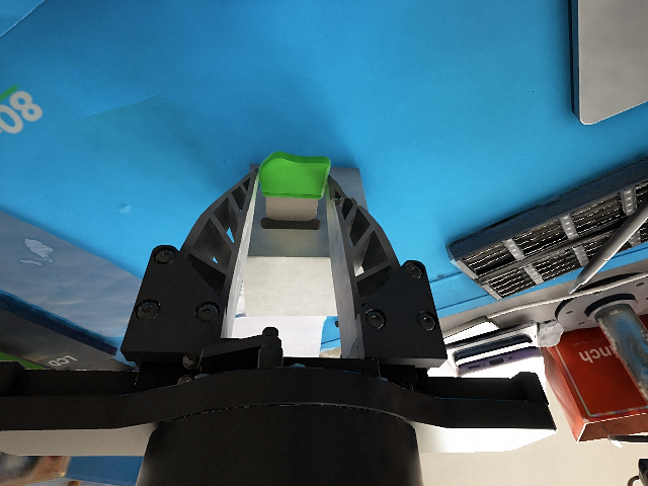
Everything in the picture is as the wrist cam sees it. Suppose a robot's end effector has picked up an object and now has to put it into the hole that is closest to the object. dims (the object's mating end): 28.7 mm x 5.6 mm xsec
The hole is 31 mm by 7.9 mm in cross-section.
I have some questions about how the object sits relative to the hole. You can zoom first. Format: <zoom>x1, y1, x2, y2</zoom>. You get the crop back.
<zoom>200, 90, 360, 250</zoom>
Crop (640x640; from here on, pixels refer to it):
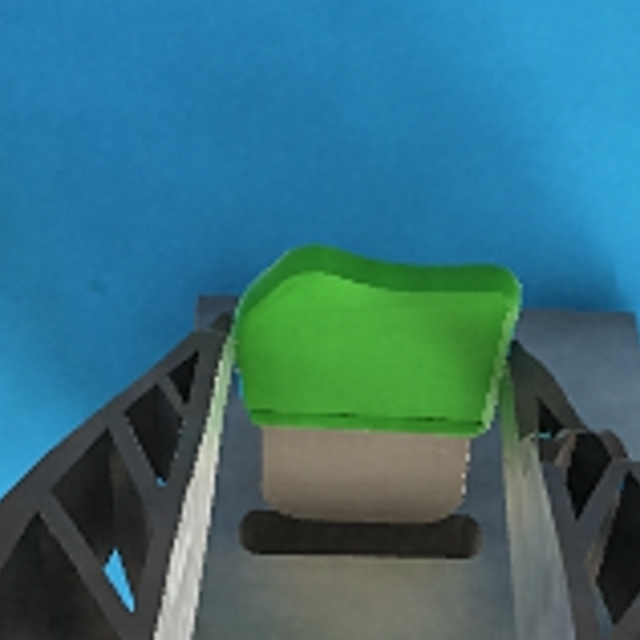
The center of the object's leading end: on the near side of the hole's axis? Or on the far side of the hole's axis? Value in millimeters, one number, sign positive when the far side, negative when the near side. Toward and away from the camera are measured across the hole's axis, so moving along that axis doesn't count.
2
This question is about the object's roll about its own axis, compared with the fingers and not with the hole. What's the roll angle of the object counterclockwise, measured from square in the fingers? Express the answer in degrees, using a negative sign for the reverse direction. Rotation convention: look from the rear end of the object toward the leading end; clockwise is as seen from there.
0.4
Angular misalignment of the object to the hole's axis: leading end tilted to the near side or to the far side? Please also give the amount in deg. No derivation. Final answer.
far side, 12.5 deg
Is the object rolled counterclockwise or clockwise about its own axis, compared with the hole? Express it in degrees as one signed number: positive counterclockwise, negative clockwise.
-1.3
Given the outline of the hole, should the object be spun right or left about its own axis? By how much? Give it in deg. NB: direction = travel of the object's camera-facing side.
right, 1.3 deg
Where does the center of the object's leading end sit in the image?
(361, 521)
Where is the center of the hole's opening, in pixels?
(361, 534)
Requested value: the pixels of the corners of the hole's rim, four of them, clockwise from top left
(239, 509), (480, 515), (484, 559), (237, 553)
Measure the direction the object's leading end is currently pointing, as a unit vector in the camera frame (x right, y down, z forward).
[-0.11, 0.49, 0.87]
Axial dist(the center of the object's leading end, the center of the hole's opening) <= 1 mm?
yes
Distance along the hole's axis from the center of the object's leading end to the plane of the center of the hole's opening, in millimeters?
1 mm
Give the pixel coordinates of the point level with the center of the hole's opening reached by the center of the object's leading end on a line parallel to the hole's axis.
(361, 524)
